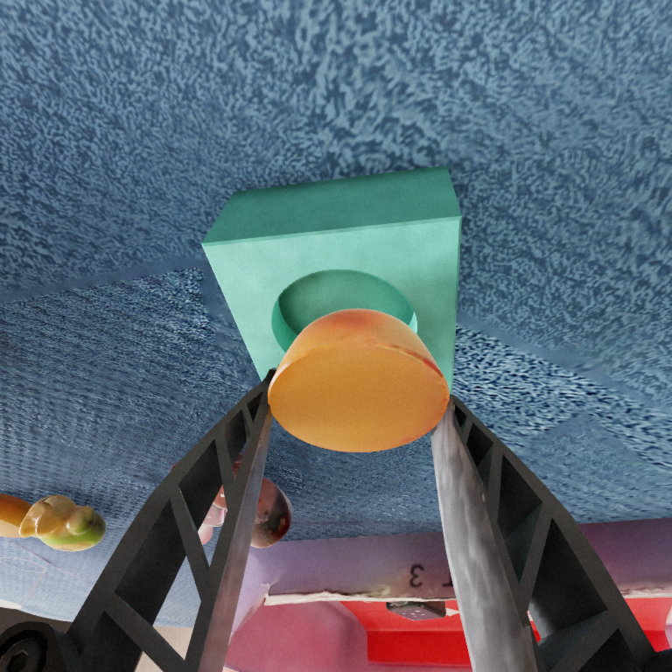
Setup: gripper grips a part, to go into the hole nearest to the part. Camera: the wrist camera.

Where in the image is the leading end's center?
(356, 352)
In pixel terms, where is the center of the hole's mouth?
(343, 330)
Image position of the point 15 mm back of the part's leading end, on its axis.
(357, 401)
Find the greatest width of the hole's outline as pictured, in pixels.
146 px
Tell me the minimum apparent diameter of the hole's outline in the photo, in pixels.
107 px
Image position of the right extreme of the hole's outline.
(416, 336)
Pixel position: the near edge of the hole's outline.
(347, 269)
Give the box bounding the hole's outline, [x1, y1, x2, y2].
[271, 269, 416, 377]
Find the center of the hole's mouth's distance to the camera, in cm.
10.6 cm
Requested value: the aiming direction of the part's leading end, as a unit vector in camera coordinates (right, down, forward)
[0.02, -0.70, 0.72]
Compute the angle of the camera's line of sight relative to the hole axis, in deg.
42.9°
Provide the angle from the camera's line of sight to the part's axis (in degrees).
46.5°
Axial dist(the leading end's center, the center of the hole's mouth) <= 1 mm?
No
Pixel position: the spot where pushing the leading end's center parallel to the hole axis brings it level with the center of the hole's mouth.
(358, 332)
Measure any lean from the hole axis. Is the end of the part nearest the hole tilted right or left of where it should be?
left
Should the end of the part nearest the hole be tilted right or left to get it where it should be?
right
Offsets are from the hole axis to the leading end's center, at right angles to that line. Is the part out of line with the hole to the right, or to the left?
right
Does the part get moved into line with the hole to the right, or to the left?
left
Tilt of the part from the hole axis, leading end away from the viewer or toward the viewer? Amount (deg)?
Toward, 0.3°
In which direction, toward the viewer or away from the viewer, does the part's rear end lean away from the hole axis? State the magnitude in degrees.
Away, 0.3°
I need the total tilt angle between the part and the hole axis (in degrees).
3.6°
